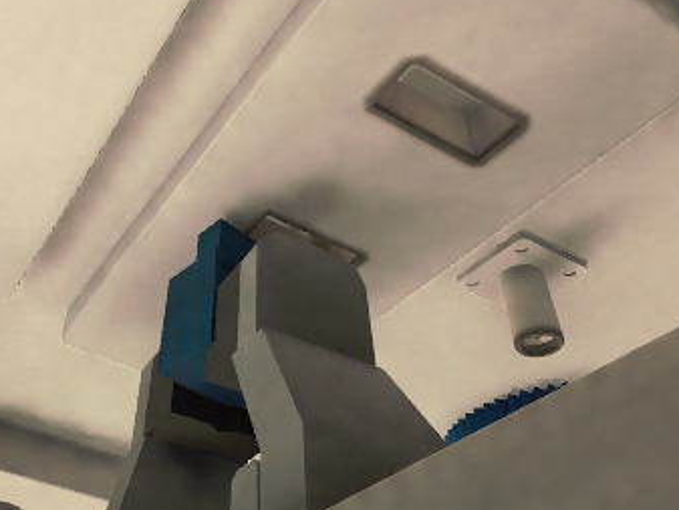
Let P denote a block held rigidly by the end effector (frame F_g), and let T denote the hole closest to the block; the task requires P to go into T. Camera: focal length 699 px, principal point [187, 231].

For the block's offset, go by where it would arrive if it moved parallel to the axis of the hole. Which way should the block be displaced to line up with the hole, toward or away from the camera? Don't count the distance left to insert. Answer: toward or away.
away
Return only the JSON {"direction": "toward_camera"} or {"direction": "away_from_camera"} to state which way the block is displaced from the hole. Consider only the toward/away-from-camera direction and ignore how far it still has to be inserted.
{"direction": "toward_camera"}
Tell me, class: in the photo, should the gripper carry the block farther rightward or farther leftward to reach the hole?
It should carry it farther rightward.
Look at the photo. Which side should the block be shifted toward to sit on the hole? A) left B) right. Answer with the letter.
B
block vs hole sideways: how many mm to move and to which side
9.6 mm, right
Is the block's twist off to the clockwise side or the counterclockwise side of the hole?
clockwise
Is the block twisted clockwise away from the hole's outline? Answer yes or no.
Yes
